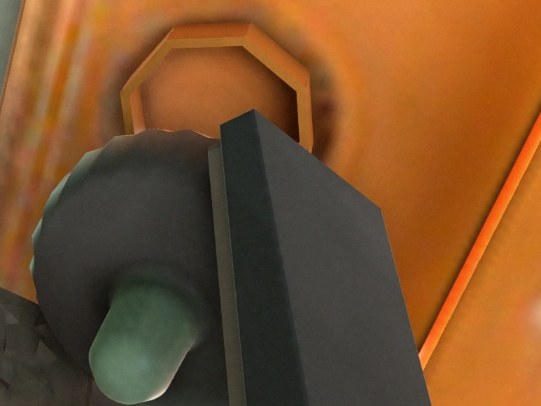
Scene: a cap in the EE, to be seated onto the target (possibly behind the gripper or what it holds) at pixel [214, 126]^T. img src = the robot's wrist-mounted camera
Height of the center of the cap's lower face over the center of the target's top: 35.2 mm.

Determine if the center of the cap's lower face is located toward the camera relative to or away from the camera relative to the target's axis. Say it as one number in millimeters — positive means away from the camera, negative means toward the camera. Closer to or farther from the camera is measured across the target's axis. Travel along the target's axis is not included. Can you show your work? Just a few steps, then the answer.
Leading end at x=188, y=254, target at x=214, y=126
Gap along the axis ≈ 35.2 mm
Pushed straight on, it lands at x=229, y=135
Its miss has a component of 3.9 px away from the camera
Scale that way ≈ 5.9 px/mm
Offset = 3.9 / 5.9 = 0.7 mm
=> 0.7

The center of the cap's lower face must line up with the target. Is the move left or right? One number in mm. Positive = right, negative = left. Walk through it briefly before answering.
Leading end at x=188, y=254, target at x=214, y=126
Gap along the axis ≈ 35.2 mm
Pushed straight on, it lands at x=229, y=135
Its miss has a component of 17.2 px right
Scale that way ≈ 6.56 px/mm
Offset = 17.2 / 6.56 = 2.6 mm
=> -2.6

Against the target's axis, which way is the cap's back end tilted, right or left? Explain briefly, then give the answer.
Leading end at x=188, y=254
20 mm back along its center line: x=135, y=355
If it were straight, that would be at x=155, y=351
The difference has a component of 17.7 px left
At about 9.37 px/mm, that's 17.7 / 9.37 = 1.9 mm
Its back end leans asin(1.9 / 20) = 5° that way, so its leading end points right
=> Left

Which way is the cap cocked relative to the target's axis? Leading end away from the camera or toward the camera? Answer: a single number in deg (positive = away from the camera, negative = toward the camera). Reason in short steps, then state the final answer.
If it were straight, the cap would be seen about 33° from end-on
It's seen about 37° from end-on
Its back end leans 37 - 33 = 4° away from the camera, so its leading end points toward the camera
=> -4
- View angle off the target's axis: 26°
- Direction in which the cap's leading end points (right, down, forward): [0.30, -0.45, 0.84]
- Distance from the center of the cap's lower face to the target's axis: 2.7 mm
